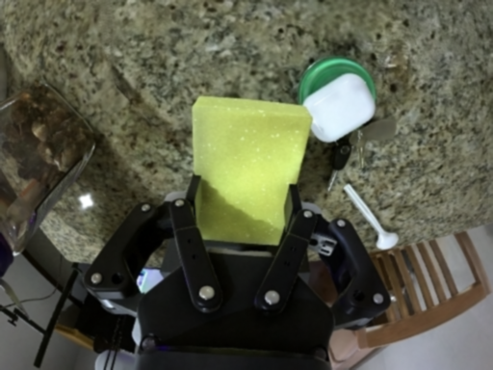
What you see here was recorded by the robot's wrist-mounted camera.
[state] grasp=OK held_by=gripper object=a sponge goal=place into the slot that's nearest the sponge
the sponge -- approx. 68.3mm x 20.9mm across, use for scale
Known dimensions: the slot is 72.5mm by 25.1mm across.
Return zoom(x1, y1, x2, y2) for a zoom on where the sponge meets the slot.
zoom(90, 60, 380, 350)
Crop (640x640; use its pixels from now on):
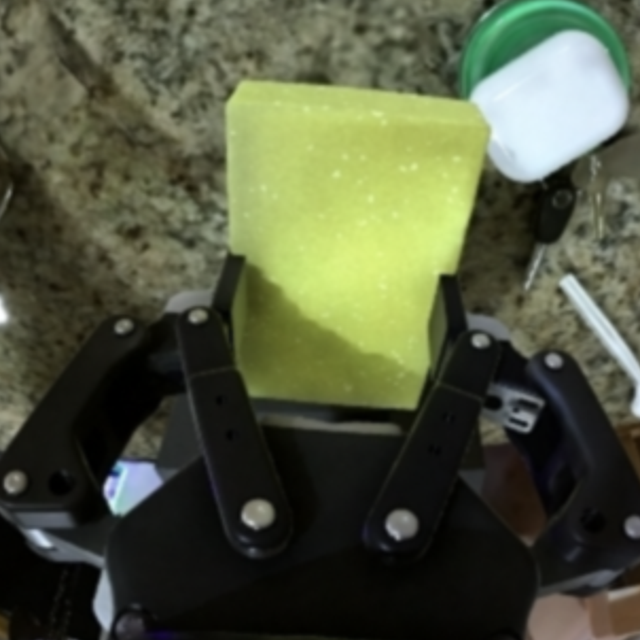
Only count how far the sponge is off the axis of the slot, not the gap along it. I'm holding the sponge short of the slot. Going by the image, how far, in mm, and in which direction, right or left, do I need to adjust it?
12 mm, left
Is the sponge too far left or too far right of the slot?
right
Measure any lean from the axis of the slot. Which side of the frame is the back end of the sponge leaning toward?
Right
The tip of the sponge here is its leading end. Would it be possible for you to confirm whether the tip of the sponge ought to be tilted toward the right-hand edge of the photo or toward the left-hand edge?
It ought to be tilted toward the right-hand edge.
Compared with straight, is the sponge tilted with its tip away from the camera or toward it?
It's tilted with its tip away from the camera.
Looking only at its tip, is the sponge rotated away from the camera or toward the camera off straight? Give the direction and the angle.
Away from the camera, 3.1°
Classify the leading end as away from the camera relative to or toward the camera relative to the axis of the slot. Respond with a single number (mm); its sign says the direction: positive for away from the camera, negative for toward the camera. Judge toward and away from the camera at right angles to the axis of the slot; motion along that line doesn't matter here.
-6
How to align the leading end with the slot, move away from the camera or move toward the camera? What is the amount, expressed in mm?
Away, 6 mm
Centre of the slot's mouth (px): [309, 433]
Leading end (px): [329, 385]
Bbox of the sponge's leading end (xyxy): [240, 358, 416, 412]
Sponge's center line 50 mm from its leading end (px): [340, 287]
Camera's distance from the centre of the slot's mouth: 24.1 cm
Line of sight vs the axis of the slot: 36.9 degrees
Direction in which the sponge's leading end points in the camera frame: [-0.09, 0.78, 0.62]
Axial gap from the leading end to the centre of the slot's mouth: 37 mm
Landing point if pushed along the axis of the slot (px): [338, 439]
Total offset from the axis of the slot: 14 mm
